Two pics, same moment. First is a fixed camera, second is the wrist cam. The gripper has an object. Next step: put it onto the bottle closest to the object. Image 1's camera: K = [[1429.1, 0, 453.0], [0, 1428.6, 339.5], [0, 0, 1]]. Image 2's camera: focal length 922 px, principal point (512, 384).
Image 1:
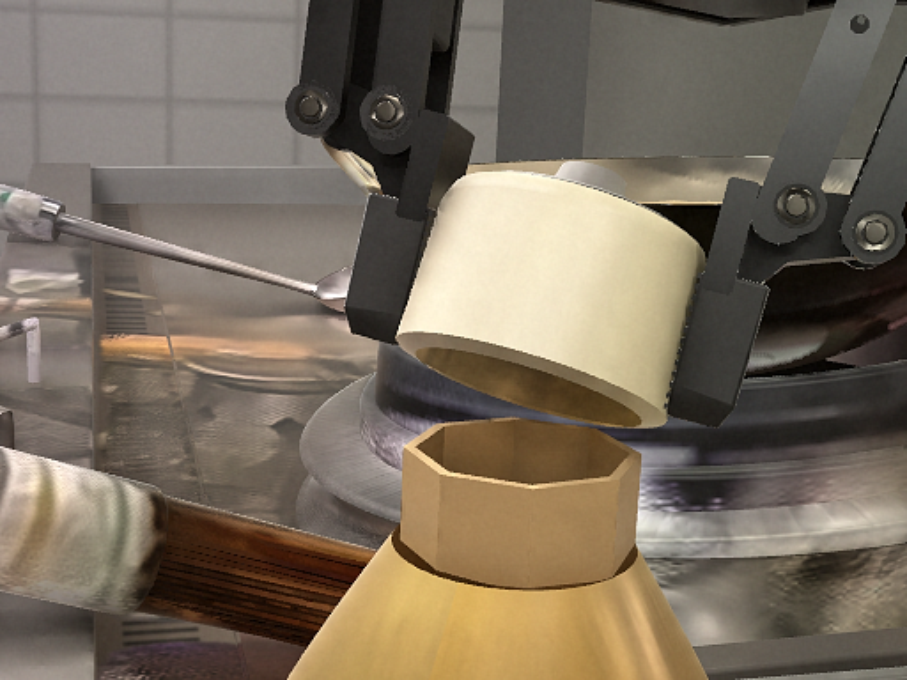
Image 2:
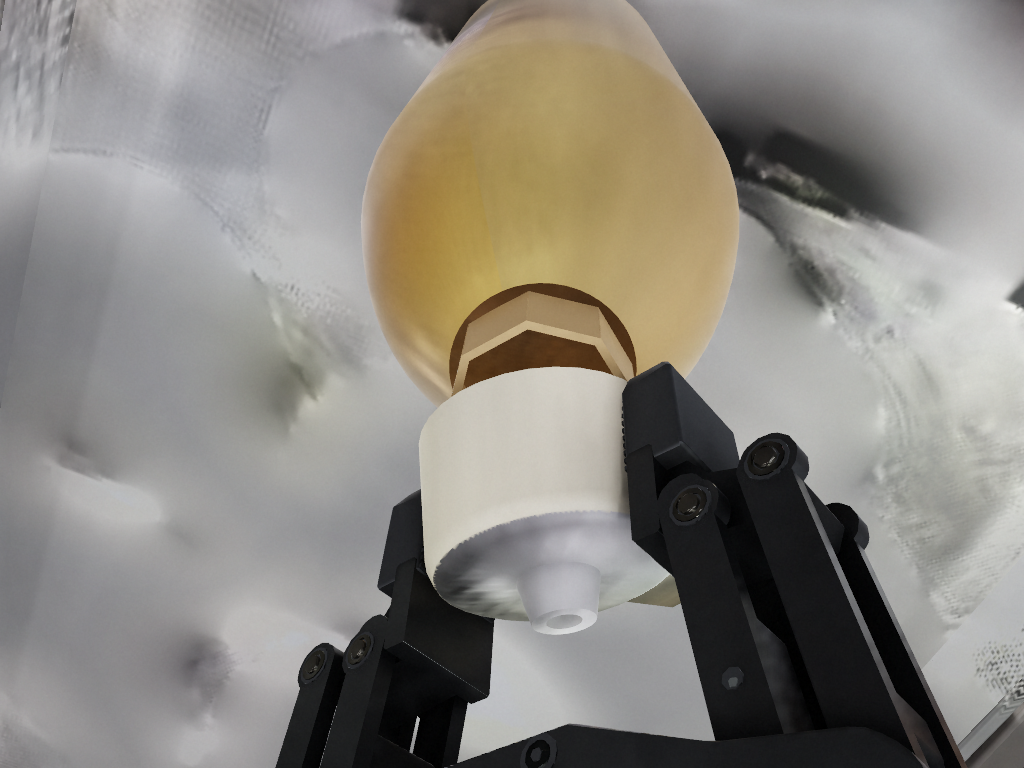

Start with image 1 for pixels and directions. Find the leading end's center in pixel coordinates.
(527, 390)
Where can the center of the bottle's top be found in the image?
(522, 449)
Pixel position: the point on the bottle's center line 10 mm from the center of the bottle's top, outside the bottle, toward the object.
(526, 376)
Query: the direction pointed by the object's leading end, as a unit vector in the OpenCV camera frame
[-0.30, 0.94, -0.17]
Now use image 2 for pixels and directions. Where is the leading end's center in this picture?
(537, 433)
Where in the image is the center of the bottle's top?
(540, 408)
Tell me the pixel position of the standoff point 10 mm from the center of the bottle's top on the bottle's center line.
(539, 439)
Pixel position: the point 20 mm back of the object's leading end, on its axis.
(552, 549)
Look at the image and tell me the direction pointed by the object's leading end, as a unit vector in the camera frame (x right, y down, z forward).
[-0.09, -0.80, 0.60]
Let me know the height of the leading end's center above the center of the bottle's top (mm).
8
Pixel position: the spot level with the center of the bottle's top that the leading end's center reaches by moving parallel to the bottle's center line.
(538, 408)
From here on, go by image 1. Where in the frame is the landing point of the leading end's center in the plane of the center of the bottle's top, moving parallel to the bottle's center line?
(523, 450)
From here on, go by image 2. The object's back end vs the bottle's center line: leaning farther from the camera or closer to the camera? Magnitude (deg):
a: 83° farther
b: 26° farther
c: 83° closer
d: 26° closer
b
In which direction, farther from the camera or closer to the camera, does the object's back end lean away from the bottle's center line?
farther
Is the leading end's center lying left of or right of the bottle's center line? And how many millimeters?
0 mm
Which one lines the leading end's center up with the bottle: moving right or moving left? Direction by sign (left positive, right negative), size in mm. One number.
0
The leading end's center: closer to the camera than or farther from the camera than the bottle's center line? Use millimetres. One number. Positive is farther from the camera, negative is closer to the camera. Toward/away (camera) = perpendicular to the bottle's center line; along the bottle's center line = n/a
0
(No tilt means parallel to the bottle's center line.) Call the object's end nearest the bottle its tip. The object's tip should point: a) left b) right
b
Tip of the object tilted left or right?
Left
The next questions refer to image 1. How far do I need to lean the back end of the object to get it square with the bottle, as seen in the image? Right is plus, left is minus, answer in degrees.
-14°
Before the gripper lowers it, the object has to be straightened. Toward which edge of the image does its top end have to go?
Left
